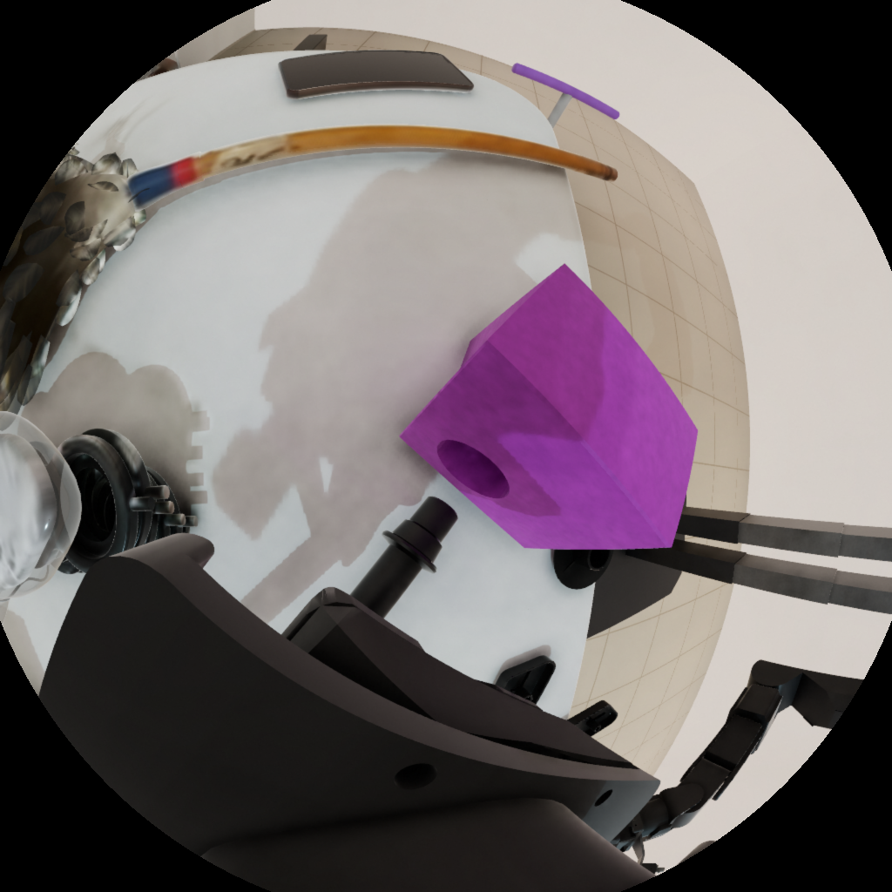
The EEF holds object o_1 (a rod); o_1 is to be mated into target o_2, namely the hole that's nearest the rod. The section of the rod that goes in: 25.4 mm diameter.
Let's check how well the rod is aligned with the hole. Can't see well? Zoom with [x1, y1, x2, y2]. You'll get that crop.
[340, 370, 610, 640]
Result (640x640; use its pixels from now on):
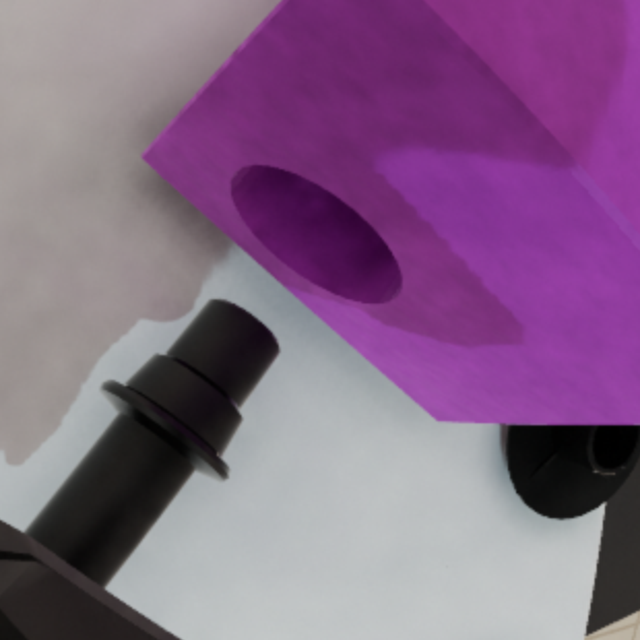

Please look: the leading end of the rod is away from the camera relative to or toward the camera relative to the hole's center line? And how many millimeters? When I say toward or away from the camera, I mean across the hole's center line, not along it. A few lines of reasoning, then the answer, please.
Leading end at [245, 324], hole at [313, 238]
Gap along the axis ≈ 12.5 mm
Pushed straight in, it lands at [286, 269]
Its miss has a component of 40.2 px away from the camera
Scale that way ≈ 2.37 px/mm
Offset = 40.2 / 2.37 = 17.0 mm
So: 17.0 mm away

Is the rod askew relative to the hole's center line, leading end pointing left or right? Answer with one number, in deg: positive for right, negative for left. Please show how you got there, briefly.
Leading end at [245, 324]
30 mm back along its center line: [136, 467]
If it were straight, that would be at [135, 467]
The difference has a component of 0.7 px right
At about 6.32 px/mm, that's 0.7 / 6.32 = 0.1 mm
Its rear end leans asin(0.1 / 30) = 0° that way
So: 0

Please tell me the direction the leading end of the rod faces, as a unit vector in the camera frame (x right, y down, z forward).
[0.57, -0.70, 0.42]

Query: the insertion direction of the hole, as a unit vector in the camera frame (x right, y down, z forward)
[0.57, -0.70, 0.42]

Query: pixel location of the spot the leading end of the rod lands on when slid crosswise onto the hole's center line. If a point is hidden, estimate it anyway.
[267, 300]
